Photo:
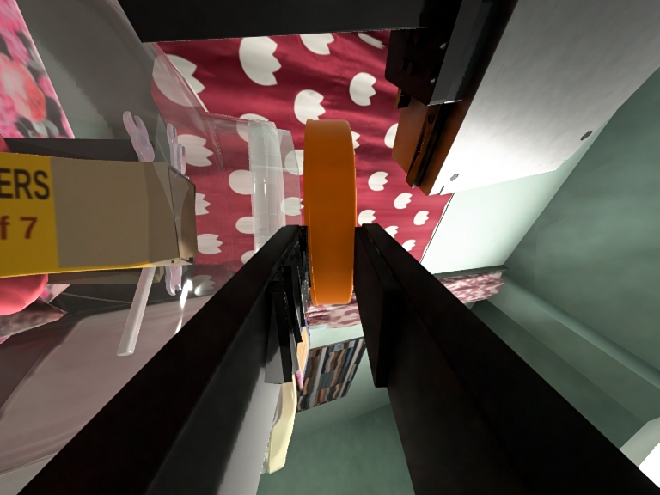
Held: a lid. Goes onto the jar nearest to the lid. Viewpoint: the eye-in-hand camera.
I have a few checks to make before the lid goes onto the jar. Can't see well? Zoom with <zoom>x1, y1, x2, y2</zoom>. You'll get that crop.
<zoom>170, 50, 500, 380</zoom>
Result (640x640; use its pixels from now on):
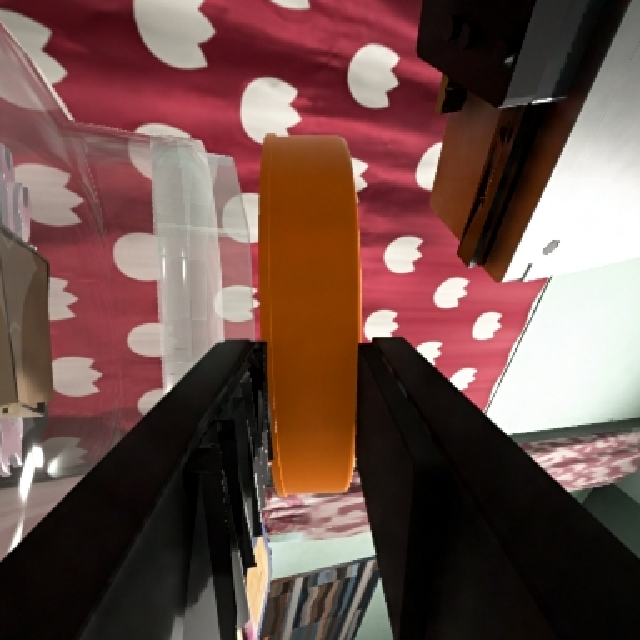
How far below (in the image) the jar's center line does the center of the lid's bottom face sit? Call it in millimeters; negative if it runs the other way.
-1
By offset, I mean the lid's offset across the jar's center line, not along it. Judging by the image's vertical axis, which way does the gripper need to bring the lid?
Down
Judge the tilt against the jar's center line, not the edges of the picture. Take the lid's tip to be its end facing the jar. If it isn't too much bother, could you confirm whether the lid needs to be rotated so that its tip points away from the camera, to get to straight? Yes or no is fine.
No
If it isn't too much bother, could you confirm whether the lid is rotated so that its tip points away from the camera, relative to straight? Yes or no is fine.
Yes
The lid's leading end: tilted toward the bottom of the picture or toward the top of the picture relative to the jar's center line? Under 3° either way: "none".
none
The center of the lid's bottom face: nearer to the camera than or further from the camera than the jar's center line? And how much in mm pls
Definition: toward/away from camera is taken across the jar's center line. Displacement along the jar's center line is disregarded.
Unclear from this view: somewhere between 12 mm nearer and 6 mm further. I'd look again from closer, or from another side.
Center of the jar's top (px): (222, 331)
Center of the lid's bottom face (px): (279, 327)
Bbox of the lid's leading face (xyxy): [258, 134, 288, 496]
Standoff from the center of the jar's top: 20 mm
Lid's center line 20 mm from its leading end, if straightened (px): (331, 327)
